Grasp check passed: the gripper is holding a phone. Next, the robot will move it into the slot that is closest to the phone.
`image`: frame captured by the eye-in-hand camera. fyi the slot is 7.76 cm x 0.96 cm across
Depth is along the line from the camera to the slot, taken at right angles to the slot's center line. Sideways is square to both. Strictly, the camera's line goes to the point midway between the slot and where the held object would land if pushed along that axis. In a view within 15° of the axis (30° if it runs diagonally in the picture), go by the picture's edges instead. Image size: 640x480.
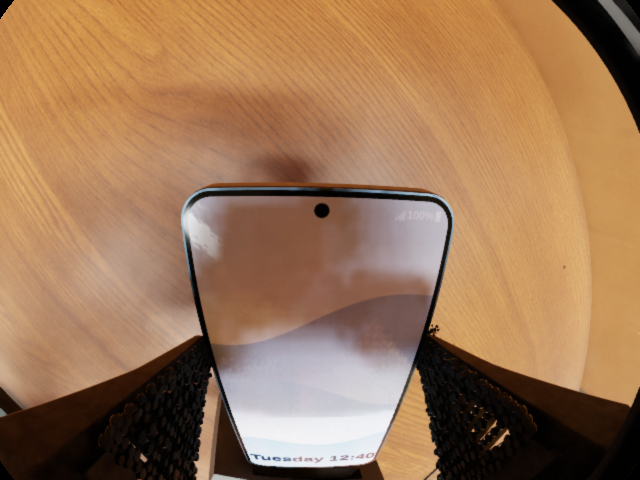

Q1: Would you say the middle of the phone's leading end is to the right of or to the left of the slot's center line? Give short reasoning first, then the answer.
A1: Leading end at [311, 462], slot at [311, 473]
Gap along the axis ≈ 15.1 mm
Pushed straight in, it lands at [302, 472]
Its miss has a component of 7.0 px to the left
Scale that way ≈ 1.49 px/mm
Offset = 7.0 / 1.49 = 4.7 mm
So: Left
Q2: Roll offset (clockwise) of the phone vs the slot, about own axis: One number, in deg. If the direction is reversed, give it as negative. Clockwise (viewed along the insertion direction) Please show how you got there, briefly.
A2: Across its leading end, its midline runs from [256, 460] to [366, 459]
Matched to the slot, that would run from [256, 465] to [364, 454]
So it's rolled about 7° clockwise
So: +7
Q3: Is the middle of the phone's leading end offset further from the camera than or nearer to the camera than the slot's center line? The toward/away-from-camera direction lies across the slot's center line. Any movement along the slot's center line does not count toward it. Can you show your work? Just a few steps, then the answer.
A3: Leading end at [311, 462], slot at [311, 473]
Gap along the axis ≈ 15.1 mm
Pushed straight in, it lands at [302, 472]
Its miss has a component of 4.4 px nearer to the camera
Scale that way ≈ 1.18 px/mm
Offset = 4.4 / 1.18 = 3.7 mm
So: Nearer
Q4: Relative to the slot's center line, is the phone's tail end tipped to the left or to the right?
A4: Left
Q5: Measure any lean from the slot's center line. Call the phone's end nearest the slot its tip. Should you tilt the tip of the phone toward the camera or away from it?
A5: toward
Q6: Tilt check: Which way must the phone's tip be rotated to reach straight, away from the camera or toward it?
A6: The tip must be rotated 20° toward the camera.
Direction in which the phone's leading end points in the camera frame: [-0.04, 0.94, 0.35]
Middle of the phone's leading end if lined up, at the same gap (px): [320, 463]
